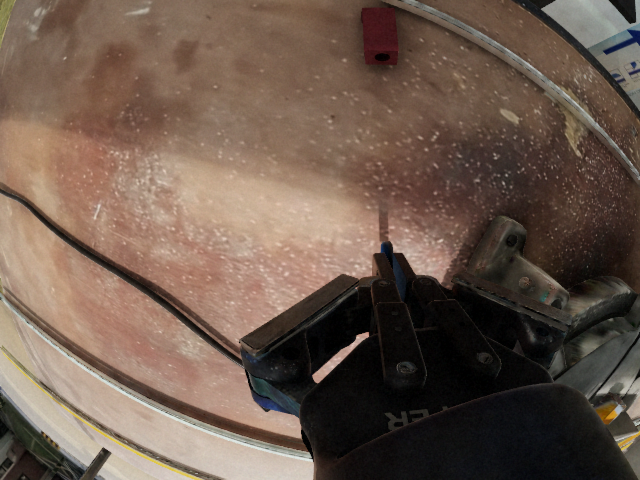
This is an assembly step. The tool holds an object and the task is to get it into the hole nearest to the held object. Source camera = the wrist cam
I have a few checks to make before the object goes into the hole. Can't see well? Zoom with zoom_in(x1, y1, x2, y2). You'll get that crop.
zoom_in(220, 40, 510, 330)
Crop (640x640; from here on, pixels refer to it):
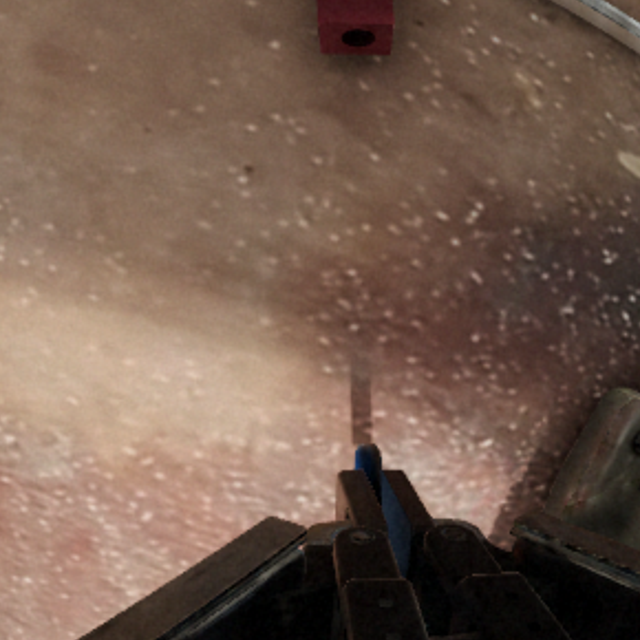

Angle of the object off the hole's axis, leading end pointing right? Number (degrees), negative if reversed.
-5

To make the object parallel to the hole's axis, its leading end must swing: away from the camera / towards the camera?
towards
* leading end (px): (367, 444)
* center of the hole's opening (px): (358, 38)
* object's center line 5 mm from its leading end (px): (368, 462)
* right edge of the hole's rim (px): (375, 38)
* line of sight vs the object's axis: 80°
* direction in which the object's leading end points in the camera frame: [0.00, -0.98, 0.19]
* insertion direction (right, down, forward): [0.02, -1.00, -0.09]
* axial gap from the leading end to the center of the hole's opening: 125 mm
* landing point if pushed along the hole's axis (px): (364, 38)
